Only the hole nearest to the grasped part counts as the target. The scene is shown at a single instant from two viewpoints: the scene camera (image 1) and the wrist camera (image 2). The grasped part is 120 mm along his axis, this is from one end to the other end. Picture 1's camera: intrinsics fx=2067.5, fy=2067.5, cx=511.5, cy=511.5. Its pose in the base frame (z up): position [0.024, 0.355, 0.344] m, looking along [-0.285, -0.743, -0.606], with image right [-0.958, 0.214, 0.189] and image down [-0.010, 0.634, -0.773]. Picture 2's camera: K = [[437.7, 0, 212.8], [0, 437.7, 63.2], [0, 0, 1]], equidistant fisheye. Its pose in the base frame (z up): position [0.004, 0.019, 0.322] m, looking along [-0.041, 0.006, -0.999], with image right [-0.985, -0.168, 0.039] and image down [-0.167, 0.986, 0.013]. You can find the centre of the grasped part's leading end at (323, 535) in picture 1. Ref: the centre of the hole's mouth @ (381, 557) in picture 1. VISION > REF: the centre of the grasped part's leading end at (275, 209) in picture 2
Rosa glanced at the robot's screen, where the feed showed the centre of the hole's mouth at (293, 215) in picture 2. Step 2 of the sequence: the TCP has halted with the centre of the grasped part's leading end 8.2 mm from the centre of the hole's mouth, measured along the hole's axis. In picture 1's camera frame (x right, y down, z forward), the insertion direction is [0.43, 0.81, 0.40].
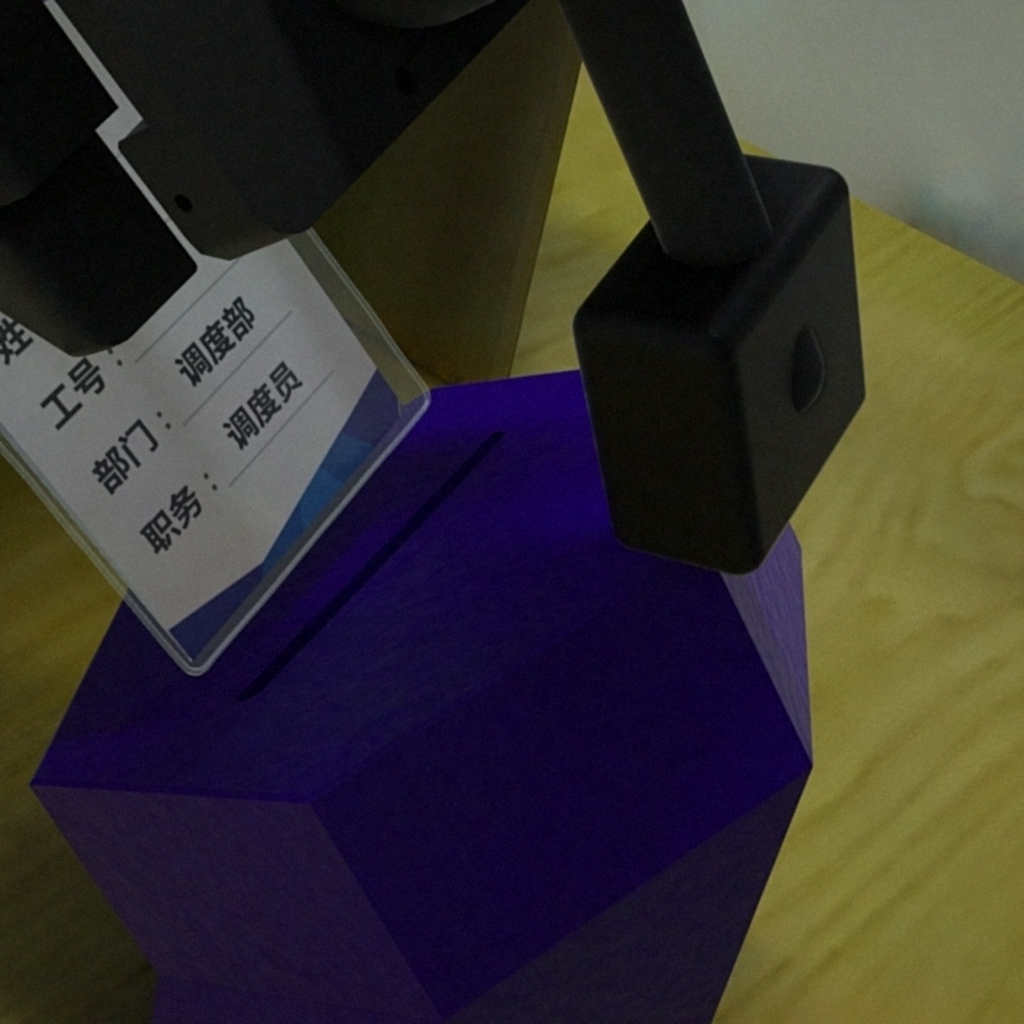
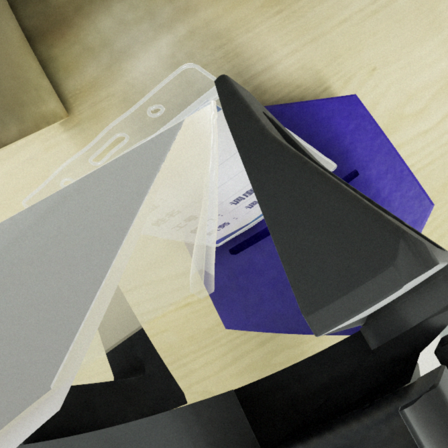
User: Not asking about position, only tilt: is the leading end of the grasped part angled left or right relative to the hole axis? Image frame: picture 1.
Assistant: Right

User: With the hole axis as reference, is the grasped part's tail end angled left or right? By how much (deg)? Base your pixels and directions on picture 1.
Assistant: 7° left

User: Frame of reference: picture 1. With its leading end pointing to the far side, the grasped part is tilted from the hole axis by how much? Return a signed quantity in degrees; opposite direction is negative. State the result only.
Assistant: -3

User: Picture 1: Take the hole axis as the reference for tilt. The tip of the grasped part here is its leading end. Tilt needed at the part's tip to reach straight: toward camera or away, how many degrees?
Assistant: Away, 3°
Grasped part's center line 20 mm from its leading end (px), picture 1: (255, 445)
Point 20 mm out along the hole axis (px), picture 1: (328, 462)
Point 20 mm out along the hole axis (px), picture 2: (281, 212)
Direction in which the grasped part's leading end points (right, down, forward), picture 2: [0.54, 0.42, 0.73]
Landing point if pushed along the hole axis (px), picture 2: (280, 211)
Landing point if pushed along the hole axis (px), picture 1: (345, 573)
